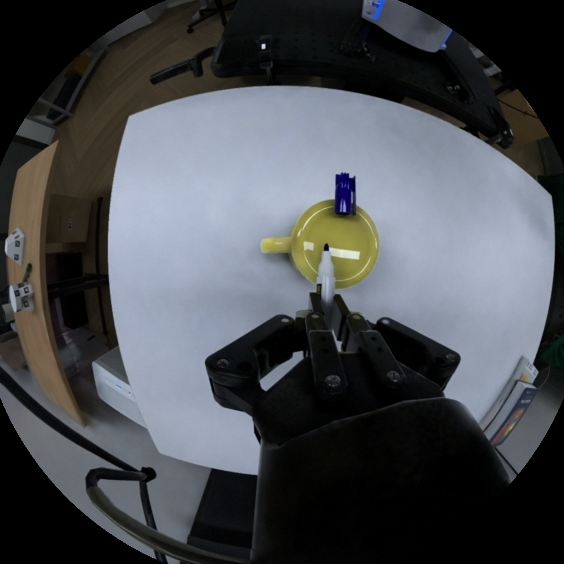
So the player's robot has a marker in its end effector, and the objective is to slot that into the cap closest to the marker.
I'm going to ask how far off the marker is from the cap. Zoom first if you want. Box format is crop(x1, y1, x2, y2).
crop(280, 200, 380, 300)
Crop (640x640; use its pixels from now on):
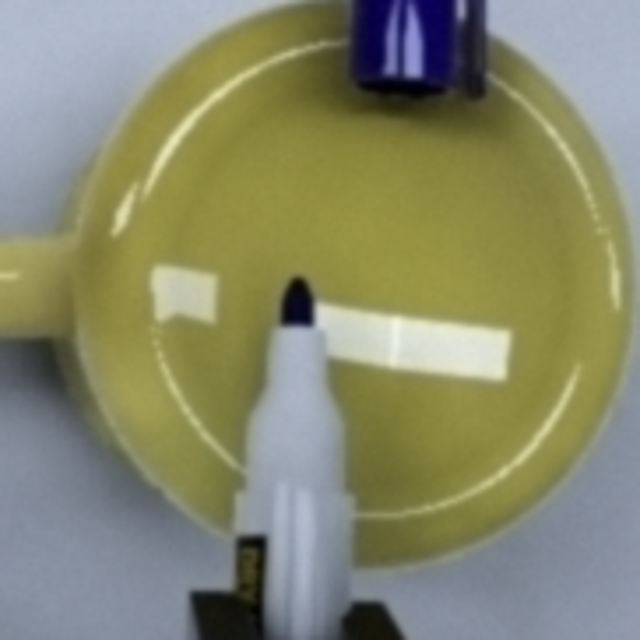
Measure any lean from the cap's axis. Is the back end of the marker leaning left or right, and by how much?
Right, 3.7°
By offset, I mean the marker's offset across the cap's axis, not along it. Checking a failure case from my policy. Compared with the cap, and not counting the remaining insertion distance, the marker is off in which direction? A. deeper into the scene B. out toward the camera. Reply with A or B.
B
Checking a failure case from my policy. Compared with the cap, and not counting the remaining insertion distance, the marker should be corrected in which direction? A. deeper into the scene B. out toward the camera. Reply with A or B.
A
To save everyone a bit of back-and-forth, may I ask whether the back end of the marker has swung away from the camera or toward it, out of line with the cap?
Toward
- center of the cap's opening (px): [401, 87]
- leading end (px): [298, 275]
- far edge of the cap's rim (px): [399, 96]
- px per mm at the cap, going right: 7.0
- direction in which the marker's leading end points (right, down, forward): [0.04, -1.00, 0.06]
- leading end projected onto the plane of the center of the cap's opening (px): [309, 60]
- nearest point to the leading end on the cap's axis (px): [391, 287]
